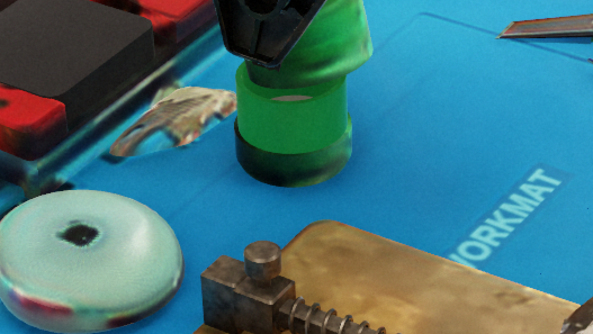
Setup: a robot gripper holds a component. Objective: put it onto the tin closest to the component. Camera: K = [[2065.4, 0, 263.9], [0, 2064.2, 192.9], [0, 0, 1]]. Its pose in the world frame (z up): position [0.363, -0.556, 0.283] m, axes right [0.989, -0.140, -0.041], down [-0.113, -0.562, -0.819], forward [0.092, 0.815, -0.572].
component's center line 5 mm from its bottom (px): (306, 41)
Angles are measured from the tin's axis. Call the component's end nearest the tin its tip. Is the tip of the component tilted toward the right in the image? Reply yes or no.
yes
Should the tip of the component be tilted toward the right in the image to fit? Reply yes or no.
no
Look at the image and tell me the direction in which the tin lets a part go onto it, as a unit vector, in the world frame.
[0.00, 0.00, -1.00]
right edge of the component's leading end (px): (373, 48)
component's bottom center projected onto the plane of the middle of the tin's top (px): (311, 78)
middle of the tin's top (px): (290, 74)
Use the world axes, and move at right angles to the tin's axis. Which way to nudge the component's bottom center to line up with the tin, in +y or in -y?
+y
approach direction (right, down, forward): [0.04, 0.82, 0.57]
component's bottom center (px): (310, 61)
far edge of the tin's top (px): (290, 45)
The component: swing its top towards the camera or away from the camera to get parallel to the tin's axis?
towards
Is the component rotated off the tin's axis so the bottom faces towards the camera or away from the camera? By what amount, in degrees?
9° towards
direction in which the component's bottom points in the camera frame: [0.22, 0.88, 0.43]
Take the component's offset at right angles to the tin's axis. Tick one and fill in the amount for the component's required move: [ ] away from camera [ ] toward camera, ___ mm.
Away from camera, 2.2 mm
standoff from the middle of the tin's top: 4.8 mm
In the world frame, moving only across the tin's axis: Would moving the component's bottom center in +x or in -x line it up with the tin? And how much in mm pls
4.4 mm -x
